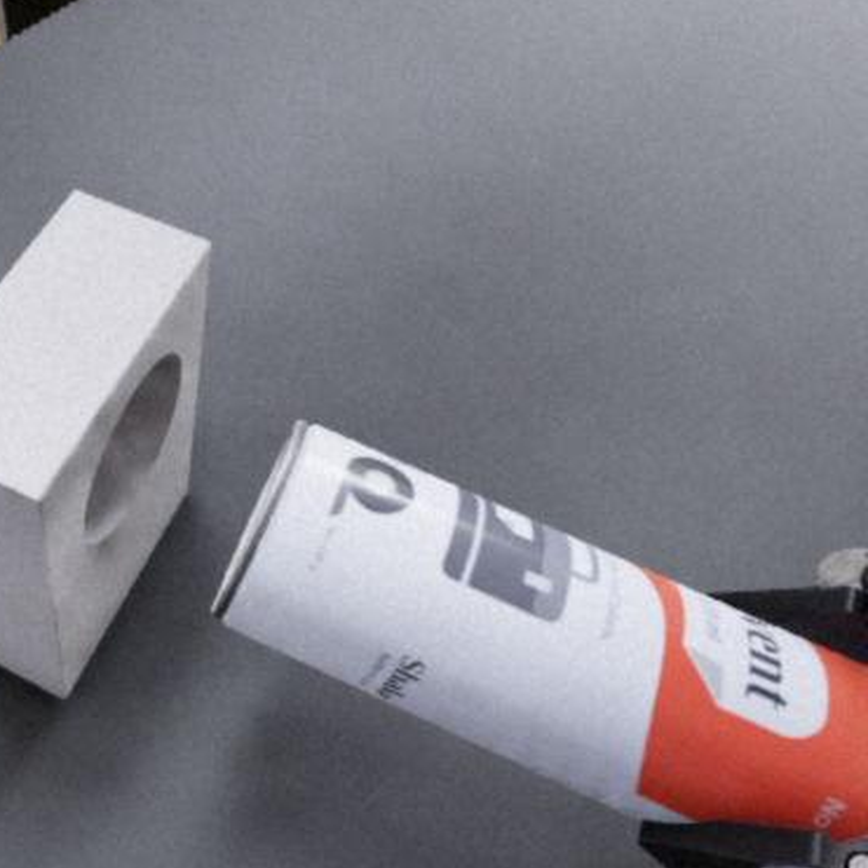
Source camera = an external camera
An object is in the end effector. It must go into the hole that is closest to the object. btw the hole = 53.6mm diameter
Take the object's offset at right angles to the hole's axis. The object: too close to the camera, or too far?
Too close

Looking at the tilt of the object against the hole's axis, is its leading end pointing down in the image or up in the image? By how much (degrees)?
0 deg

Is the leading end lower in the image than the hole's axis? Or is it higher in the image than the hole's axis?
lower

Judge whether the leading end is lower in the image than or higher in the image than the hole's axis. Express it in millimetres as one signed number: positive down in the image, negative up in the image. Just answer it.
3.1

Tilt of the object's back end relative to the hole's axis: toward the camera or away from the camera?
away
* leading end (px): [253, 517]
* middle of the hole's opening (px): [135, 449]
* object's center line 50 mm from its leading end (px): [452, 607]
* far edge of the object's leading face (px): [251, 515]
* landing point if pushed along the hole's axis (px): [119, 455]
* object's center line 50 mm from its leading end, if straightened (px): [456, 609]
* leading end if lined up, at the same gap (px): [264, 507]
